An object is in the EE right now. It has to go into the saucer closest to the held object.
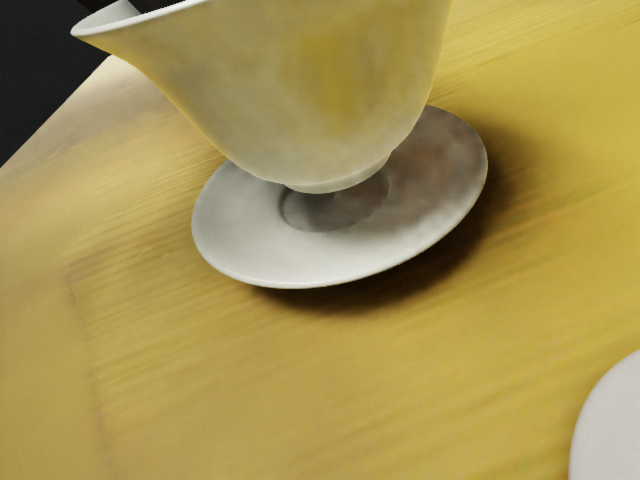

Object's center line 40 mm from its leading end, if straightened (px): [293, 10]
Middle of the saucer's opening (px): [327, 168]
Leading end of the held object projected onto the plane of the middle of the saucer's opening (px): [335, 163]

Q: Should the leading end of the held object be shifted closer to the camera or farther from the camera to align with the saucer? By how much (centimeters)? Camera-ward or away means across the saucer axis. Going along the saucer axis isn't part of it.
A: Closer, 0.14 cm

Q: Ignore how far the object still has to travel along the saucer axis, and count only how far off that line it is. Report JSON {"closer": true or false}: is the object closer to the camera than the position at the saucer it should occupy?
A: {"closer": false}

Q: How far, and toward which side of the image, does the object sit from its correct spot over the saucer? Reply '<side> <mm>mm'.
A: right 3.0mm

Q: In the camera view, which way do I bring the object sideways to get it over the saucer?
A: To the left
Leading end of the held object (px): [333, 156]
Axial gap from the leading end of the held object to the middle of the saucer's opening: 0.26 cm

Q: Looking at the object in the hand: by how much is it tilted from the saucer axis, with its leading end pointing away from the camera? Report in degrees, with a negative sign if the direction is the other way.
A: +1
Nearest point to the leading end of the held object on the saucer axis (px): [325, 161]
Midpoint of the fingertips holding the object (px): [206, 65]
